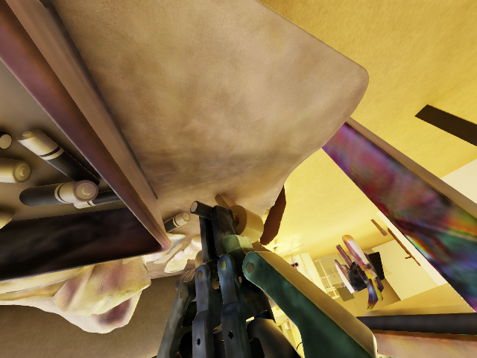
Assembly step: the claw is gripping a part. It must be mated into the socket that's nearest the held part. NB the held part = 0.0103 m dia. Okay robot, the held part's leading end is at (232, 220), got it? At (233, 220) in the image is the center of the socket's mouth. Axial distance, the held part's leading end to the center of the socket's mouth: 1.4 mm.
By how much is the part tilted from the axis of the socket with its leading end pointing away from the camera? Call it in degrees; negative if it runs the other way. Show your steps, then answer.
If it were straight, the part would be seen about 41° from end-on
It's seen about 44° from end-on
Its back end leans 44 - 41 = 3° away from the camera, so its leading end points towards the camera
So: -3

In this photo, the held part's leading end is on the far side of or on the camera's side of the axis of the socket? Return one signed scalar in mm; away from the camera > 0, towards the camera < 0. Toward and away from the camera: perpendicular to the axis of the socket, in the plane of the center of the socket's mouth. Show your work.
Leading end at (232, 220), socket at (233, 220)
Gap along the axis ≈ 1.4 mm
Pushed straight in, it lands at (232, 221)
Its miss has a component of 0.2 px away from the camera
Scale that way ≈ 0.79 px/mm
Offset = 0.2 / 0.79 = 0.3 mm
So: 0.3
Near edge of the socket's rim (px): (238, 222)
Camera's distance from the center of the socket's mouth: 15.0 cm
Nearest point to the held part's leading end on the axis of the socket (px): (232, 220)
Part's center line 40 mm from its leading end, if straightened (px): (200, 208)
